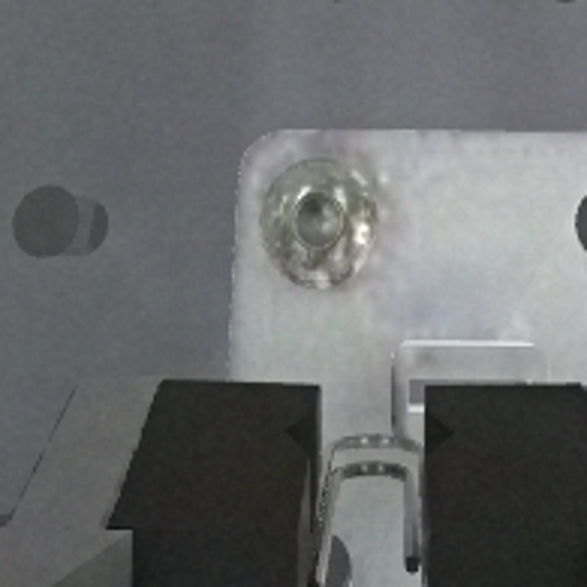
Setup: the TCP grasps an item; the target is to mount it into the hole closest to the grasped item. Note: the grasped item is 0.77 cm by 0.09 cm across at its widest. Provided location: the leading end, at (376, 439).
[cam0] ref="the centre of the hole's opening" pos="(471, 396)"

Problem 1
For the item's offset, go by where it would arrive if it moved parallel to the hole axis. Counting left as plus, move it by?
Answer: -7.3 mm
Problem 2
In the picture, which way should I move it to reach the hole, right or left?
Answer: right
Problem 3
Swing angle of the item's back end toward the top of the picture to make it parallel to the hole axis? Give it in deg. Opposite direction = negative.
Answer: 6
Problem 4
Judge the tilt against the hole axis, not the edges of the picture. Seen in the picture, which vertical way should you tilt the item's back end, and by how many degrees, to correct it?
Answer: Up, 6°
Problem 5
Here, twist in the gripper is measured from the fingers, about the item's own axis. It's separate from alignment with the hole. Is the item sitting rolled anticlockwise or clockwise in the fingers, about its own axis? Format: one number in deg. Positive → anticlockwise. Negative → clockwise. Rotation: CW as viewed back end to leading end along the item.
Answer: 0
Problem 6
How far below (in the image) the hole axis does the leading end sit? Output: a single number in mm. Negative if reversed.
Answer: 2.5
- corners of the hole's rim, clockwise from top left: (409, 379), (533, 380), (534, 414), (409, 413)
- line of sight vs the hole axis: 5°
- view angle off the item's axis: 12°
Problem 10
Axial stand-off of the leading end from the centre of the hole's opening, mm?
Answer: Unclear when looking along the axis: probably 0 to 12 mm. A side view would help.
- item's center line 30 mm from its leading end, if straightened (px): (369, 506)
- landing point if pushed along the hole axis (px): (377, 433)
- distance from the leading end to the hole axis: 7.7 mm
